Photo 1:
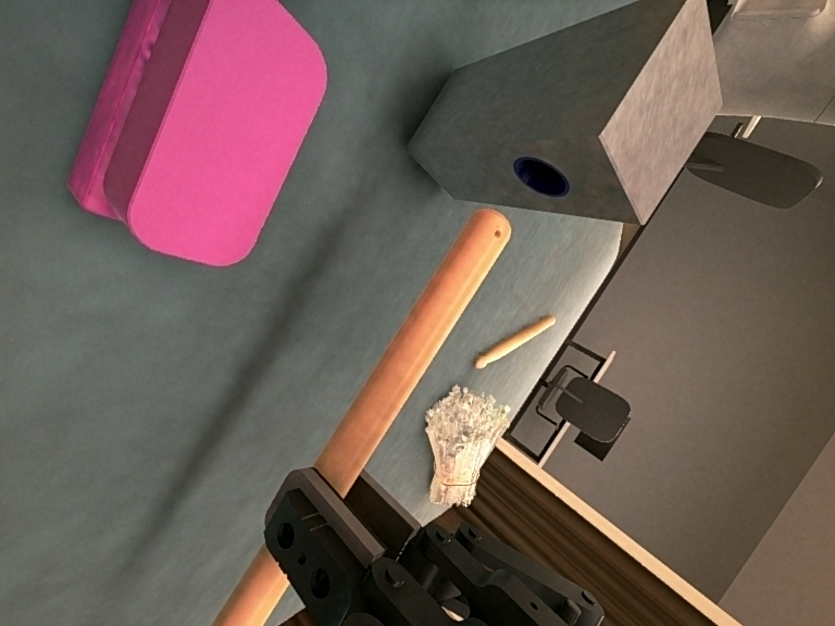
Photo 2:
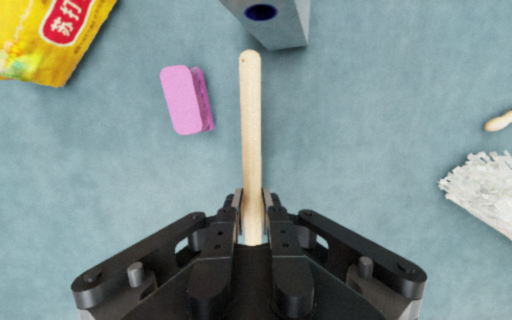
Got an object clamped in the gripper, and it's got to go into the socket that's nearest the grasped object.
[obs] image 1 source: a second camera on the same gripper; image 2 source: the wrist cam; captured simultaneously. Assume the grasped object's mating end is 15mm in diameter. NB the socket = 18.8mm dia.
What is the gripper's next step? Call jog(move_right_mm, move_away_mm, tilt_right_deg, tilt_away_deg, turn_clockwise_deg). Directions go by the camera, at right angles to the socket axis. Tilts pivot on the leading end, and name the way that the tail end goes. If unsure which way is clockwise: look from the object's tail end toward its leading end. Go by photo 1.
jog(5.5, 5.9, 0, 0, 0)
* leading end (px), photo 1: [497, 214]
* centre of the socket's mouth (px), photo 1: [540, 178]
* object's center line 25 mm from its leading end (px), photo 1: [457, 277]
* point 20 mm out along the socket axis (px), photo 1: [509, 226]
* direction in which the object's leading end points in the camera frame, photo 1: [0.53, -0.84, -0.02]
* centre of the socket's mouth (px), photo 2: [260, 13]
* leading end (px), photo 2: [249, 50]
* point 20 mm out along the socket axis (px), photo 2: [261, 48]
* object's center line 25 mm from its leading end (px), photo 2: [250, 89]
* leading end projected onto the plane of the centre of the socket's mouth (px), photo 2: [248, 15]
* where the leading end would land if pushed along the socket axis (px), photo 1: [531, 162]
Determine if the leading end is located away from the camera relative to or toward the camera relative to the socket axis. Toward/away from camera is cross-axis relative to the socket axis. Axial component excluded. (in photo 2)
away
